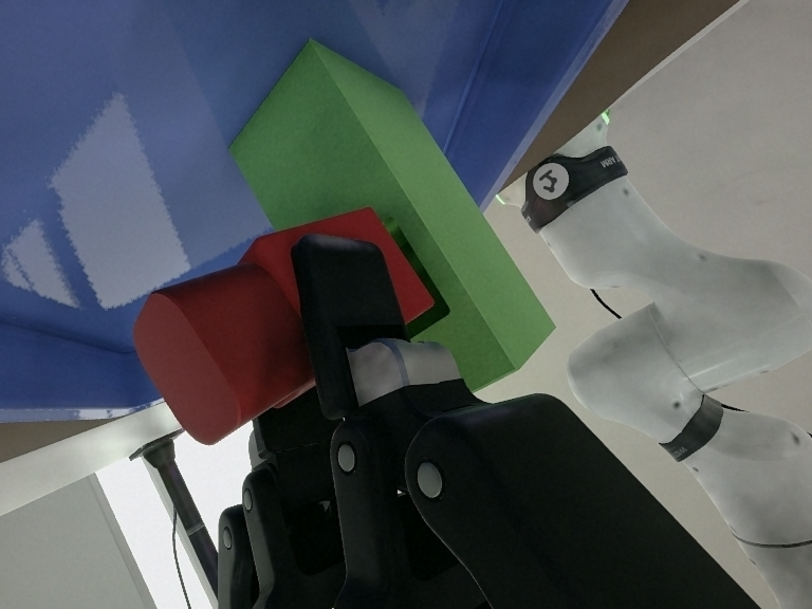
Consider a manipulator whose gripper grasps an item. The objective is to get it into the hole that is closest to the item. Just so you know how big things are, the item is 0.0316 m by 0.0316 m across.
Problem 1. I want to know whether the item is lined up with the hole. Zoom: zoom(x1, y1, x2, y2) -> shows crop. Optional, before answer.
zoom(120, 90, 540, 510)
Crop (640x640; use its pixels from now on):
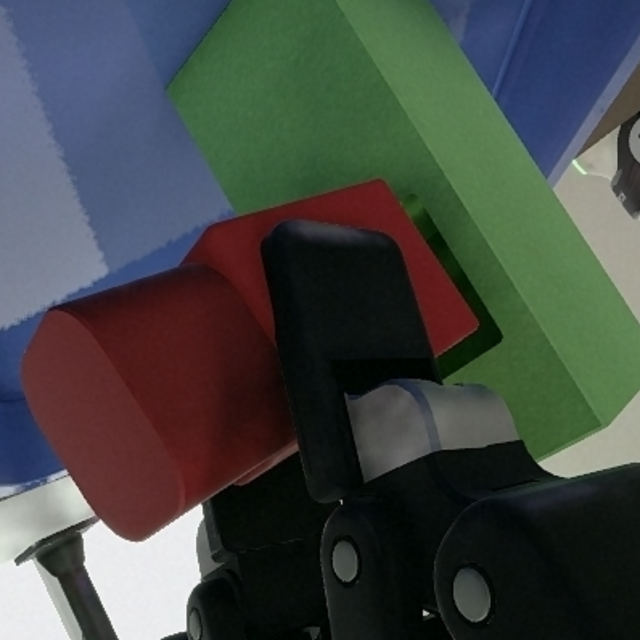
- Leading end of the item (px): (380, 292)
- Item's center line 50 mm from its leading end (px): (145, 408)
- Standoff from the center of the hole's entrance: 6 mm
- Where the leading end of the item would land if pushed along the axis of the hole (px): (396, 289)
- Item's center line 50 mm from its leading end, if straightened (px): (155, 336)
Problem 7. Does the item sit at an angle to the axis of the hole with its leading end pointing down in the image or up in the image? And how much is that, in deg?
Up, 10 degrees
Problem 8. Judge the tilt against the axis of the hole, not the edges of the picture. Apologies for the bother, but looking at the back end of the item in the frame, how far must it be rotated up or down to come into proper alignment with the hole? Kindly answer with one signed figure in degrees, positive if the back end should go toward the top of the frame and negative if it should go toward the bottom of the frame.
+10°
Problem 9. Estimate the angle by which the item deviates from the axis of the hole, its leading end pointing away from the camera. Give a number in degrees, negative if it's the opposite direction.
-8
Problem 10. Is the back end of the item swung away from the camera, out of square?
Yes
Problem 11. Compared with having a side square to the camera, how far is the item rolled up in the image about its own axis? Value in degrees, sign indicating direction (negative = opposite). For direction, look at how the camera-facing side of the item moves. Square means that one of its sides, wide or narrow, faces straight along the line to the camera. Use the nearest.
10
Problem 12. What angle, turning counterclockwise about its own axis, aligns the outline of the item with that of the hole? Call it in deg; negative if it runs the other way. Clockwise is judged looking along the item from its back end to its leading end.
1
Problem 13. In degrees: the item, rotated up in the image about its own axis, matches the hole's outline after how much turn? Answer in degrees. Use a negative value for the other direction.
1
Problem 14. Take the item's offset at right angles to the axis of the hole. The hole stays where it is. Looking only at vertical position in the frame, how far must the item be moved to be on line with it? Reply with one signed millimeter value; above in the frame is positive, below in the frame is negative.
-4 mm
